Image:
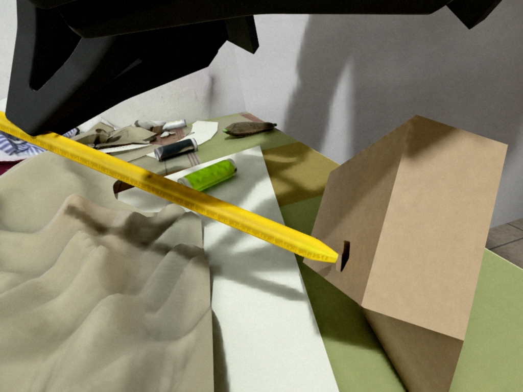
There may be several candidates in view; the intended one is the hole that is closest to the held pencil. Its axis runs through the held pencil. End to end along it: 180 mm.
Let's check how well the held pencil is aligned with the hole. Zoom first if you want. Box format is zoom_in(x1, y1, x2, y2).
zoom_in(260, 210, 370, 320)
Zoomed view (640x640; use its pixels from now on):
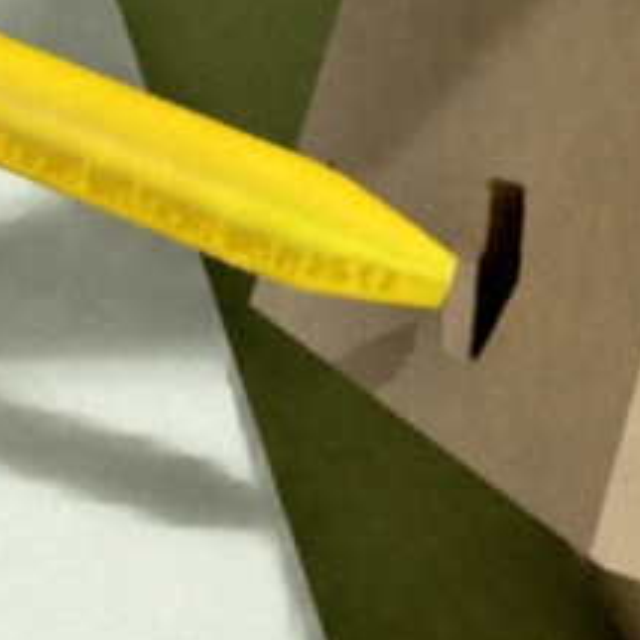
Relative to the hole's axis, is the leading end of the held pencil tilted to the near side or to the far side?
Near side
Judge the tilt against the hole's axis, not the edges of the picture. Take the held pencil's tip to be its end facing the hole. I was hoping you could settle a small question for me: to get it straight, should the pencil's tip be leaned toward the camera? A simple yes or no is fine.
No
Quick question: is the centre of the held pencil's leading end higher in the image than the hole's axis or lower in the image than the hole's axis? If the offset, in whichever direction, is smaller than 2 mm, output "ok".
ok
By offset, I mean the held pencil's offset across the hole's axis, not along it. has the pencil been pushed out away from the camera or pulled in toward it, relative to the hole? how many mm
pulled in toward the camera, 1 mm
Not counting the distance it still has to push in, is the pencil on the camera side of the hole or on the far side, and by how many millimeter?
On the camera side, 1 mm.
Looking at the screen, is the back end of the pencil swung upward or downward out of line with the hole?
upward
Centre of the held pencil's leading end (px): (451, 285)
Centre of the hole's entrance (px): (482, 267)
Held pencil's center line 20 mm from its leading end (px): (113, 147)
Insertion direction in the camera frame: [0.95, 0.31, 0.00]
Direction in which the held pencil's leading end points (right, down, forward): [0.92, 0.36, -0.14]
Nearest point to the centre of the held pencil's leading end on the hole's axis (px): (450, 257)
